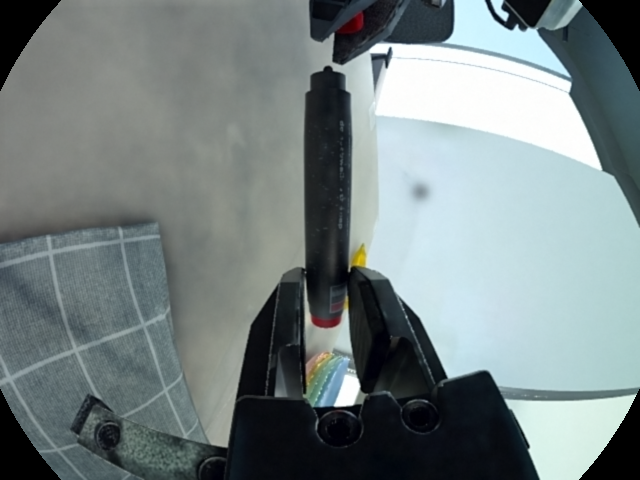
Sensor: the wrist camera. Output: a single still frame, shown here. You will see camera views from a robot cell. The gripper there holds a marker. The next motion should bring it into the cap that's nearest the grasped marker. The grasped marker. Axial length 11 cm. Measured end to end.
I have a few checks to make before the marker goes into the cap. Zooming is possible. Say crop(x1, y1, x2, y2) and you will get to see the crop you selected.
crop(220, 0, 460, 240)
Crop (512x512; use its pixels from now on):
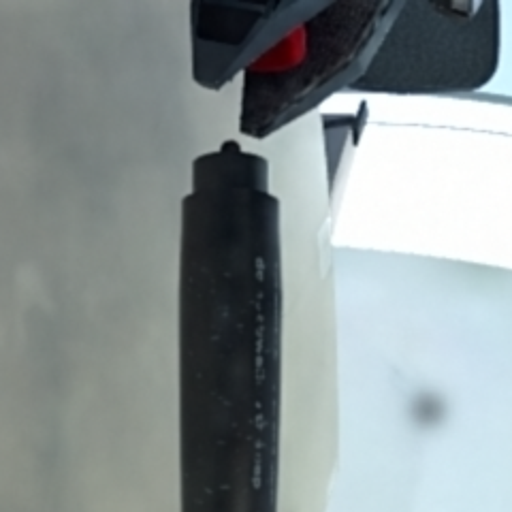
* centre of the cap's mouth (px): (258, 49)
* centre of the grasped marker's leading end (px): (230, 140)
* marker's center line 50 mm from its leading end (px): (230, 402)
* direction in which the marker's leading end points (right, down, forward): [0.00, -0.96, -0.29]
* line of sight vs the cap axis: 56°
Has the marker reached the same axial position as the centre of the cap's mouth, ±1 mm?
no
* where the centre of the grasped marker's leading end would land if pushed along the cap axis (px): (241, 39)
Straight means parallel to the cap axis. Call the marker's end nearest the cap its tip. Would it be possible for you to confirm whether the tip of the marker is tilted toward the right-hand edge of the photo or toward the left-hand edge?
It is tilted toward the left-hand edge.
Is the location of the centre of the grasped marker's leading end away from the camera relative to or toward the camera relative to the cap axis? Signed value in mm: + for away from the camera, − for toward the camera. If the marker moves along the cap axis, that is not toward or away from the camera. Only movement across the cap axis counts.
-3.3
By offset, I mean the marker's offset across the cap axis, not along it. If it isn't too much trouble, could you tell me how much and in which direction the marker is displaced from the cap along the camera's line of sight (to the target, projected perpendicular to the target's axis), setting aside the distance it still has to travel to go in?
3.3 mm toward the camera
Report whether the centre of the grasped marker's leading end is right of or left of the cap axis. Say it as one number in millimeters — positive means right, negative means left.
-3.5
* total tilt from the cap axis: 5°
